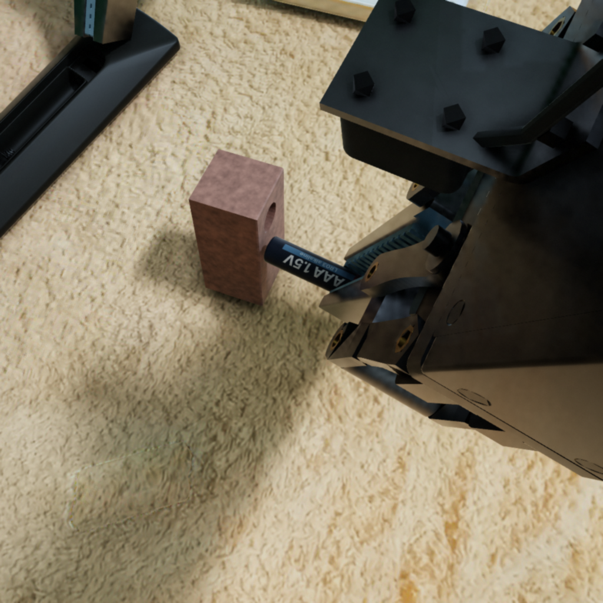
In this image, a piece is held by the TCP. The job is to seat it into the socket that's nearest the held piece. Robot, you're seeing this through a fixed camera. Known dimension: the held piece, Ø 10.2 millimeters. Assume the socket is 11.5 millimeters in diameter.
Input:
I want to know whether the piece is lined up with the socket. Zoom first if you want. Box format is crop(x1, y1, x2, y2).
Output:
crop(210, 180, 350, 320)
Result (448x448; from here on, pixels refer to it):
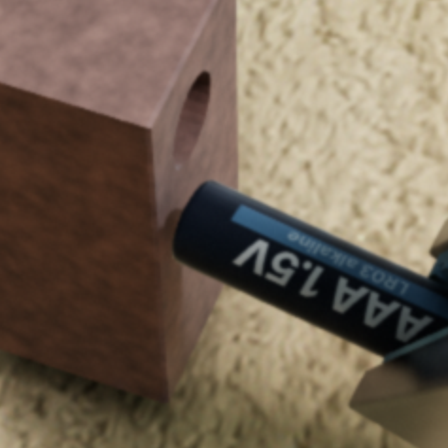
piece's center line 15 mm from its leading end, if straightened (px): (312, 257)
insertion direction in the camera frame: [-0.94, -0.31, 0.17]
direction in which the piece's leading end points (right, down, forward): [-0.88, -0.42, 0.20]
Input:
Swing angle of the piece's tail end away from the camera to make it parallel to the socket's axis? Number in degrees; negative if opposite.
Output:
+2.6
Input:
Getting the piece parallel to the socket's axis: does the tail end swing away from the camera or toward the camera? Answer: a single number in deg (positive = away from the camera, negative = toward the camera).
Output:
+2.6
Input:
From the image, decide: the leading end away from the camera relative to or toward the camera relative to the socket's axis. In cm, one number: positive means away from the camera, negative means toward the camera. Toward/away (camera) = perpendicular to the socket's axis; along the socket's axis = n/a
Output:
+0.1
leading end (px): (189, 218)
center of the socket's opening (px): (192, 119)
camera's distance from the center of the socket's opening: 25.6 cm
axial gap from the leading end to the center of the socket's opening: 0.3 cm
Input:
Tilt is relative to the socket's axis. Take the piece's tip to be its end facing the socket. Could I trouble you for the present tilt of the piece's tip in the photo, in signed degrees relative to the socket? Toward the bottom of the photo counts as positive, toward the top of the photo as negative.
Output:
-6.9°
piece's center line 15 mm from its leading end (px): (305, 272)
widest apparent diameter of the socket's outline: 102 px
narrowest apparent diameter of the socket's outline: 25 px
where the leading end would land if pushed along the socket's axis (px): (166, 211)
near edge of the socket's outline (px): (180, 114)
